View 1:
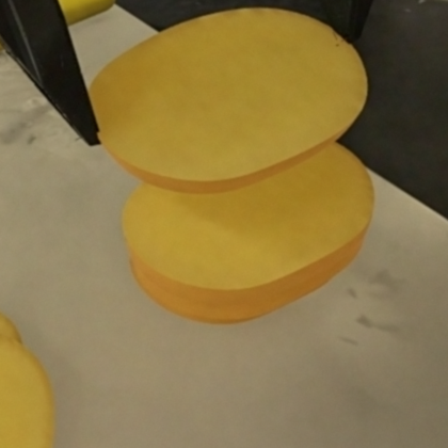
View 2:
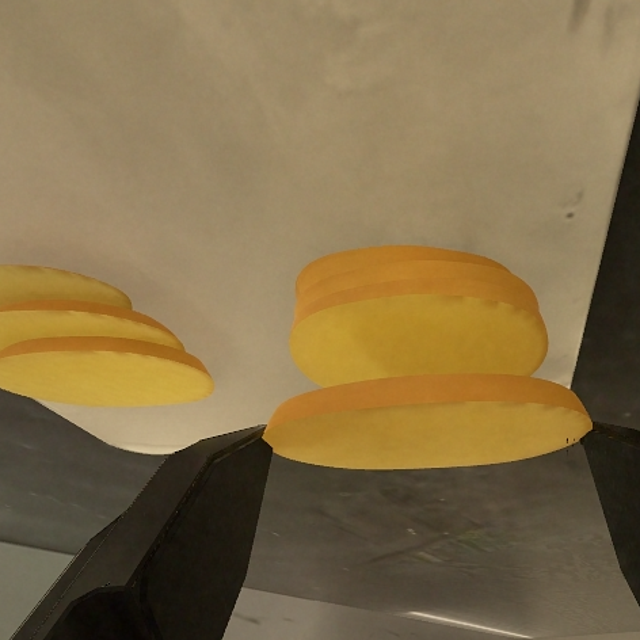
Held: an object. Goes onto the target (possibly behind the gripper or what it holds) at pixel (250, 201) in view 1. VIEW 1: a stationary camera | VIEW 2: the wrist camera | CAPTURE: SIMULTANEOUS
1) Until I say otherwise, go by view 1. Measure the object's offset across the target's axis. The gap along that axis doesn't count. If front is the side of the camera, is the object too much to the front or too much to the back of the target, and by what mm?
Too much to the back, 11 mm.
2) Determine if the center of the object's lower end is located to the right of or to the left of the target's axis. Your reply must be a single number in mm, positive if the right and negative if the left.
-7
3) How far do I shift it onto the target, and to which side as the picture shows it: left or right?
7 mm to the right
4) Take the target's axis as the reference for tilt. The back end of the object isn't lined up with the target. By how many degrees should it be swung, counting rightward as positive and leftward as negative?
-6°
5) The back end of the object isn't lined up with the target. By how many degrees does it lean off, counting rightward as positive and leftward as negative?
+6°
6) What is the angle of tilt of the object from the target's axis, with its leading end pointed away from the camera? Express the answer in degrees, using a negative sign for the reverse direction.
8
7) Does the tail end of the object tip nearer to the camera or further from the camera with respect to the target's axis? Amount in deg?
Nearer, 8°
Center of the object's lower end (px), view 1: (226, 101)
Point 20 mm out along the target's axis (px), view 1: (254, 149)
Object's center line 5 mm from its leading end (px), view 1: (229, 87)
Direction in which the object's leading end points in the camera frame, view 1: [0.02, 0.54, 0.84]
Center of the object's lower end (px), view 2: (426, 418)
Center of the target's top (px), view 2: (420, 360)
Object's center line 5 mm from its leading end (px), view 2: (427, 439)
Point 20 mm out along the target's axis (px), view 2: (423, 422)
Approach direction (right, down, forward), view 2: [-0.03, -0.85, 0.53]
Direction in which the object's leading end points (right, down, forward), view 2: [-0.04, -0.93, 0.38]
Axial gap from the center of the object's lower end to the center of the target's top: 26 mm
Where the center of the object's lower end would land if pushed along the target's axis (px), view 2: (421, 330)
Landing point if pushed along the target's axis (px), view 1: (225, 172)
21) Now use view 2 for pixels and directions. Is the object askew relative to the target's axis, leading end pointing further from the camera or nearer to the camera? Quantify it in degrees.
Nearer, 10°
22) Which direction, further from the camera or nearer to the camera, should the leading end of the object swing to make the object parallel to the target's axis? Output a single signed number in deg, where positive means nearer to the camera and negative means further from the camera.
-10
